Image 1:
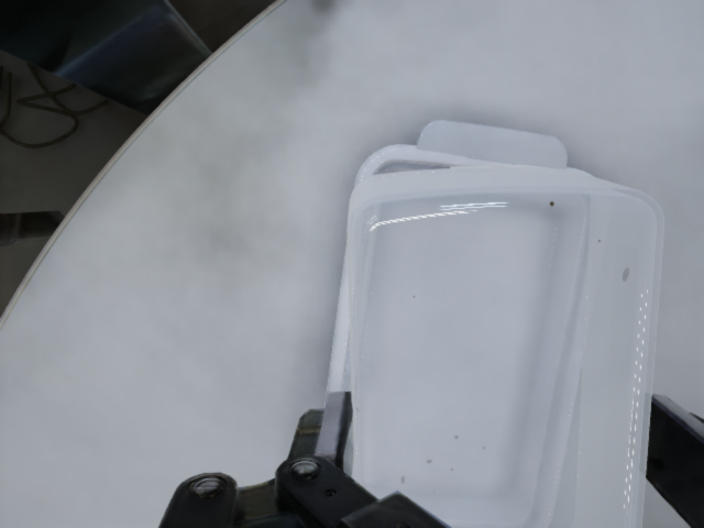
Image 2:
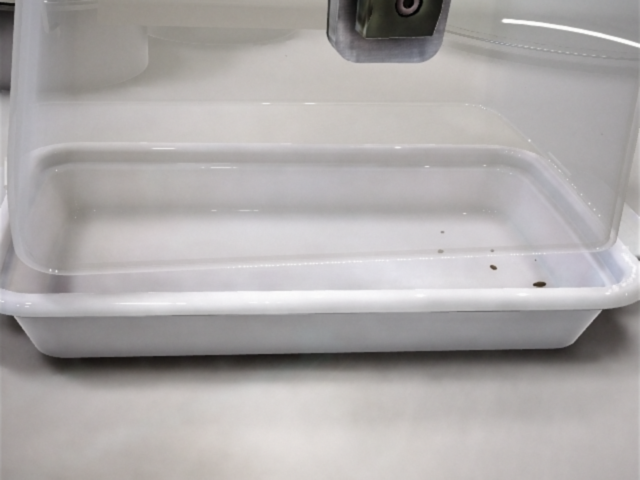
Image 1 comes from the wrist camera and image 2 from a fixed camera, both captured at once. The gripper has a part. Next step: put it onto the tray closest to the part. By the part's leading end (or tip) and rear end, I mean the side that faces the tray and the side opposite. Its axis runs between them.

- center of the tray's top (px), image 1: (459, 358)
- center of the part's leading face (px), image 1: (467, 365)
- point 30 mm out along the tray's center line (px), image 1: (480, 385)
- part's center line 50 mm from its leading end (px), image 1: (491, 429)
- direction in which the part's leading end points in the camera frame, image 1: [0.08, -0.17, 0.98]
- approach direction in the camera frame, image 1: [-0.03, -0.12, 0.99]
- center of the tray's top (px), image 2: (305, 207)
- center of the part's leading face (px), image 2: (305, 172)
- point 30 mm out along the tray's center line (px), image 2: (310, 97)
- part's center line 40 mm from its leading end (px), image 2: (324, 24)
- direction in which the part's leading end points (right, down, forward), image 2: [-0.12, 0.85, 0.52]
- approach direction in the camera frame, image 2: [-0.05, 0.90, 0.43]
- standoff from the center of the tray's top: 9.5 mm
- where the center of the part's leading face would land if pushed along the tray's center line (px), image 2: (303, 206)
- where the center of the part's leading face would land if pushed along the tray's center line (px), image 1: (461, 358)
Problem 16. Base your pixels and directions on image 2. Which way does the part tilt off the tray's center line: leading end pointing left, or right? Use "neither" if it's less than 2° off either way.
left
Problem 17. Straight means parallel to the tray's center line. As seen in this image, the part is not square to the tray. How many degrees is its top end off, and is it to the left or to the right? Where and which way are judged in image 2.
4.2 degrees, to the right
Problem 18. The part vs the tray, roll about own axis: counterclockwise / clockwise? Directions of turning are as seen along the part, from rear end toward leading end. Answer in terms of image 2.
counterclockwise
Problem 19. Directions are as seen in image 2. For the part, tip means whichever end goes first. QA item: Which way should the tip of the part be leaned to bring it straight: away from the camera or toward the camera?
The tip should be leaned 5.7° toward the camera.
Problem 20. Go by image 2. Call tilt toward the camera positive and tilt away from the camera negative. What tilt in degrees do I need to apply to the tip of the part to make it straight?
+5.7°
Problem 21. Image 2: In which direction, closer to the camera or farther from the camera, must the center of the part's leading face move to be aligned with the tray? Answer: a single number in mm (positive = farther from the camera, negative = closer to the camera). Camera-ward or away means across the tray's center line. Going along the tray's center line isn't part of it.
-0.7
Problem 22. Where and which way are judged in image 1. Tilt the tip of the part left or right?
Left
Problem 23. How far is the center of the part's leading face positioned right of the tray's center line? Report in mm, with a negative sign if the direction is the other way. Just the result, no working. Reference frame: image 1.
0.8
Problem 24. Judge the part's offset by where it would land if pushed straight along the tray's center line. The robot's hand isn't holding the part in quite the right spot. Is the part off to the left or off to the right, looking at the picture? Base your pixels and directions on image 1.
It's off to the right.
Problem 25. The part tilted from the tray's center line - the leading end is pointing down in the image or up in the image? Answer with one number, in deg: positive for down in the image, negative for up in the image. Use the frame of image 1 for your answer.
-2.7
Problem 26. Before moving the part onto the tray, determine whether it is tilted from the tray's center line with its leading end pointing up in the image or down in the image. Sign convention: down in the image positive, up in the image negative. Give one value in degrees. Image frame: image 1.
-2.7
